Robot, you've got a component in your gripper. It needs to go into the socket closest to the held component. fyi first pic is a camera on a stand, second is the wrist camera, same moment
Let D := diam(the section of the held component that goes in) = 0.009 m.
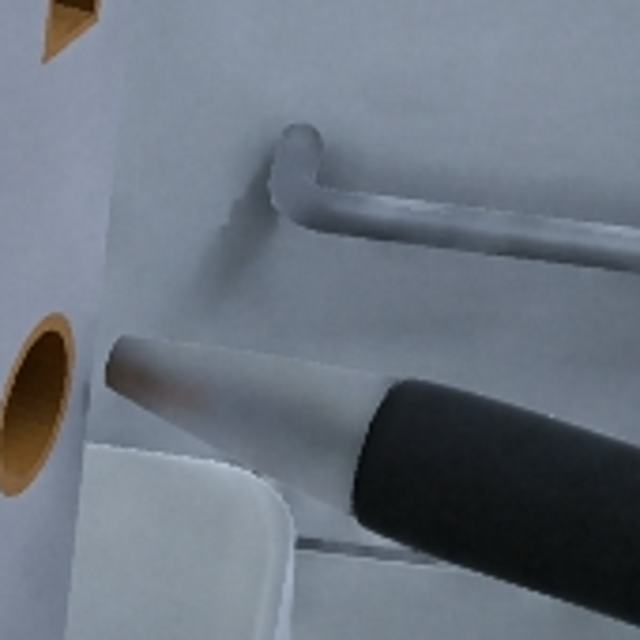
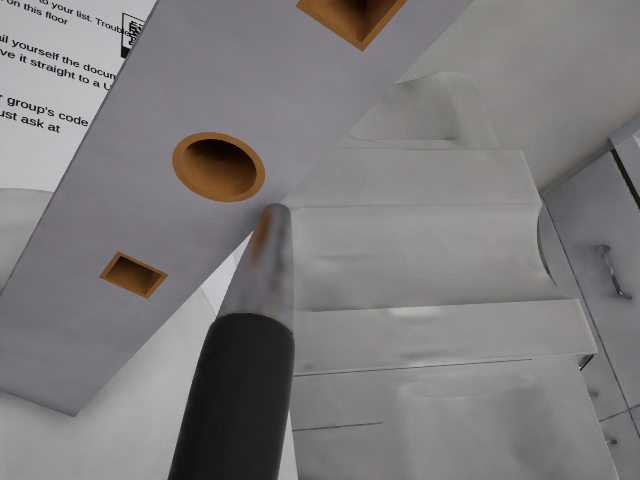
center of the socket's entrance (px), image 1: [33, 404]
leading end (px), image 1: [115, 361]
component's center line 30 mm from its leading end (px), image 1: [555, 509]
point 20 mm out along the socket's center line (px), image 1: [327, 488]
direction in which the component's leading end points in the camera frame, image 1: [-0.90, -0.30, 0.31]
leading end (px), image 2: [277, 211]
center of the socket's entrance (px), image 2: [218, 169]
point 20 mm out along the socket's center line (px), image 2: [179, 295]
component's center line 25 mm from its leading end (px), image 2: [241, 389]
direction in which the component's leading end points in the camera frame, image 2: [0.12, -0.79, 0.60]
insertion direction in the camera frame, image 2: [0.11, -0.74, 0.66]
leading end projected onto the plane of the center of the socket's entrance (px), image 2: [279, 203]
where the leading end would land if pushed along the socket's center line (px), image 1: [94, 355]
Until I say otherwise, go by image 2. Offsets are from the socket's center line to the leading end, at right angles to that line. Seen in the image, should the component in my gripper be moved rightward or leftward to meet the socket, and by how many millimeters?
Leftward, 8.7 mm
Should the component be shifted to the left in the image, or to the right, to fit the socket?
It should be shifted to the left.
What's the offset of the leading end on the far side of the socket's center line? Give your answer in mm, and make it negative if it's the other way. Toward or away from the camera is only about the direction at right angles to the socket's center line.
3.3
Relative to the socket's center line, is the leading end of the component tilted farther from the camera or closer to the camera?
closer
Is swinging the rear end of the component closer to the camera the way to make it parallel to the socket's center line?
yes
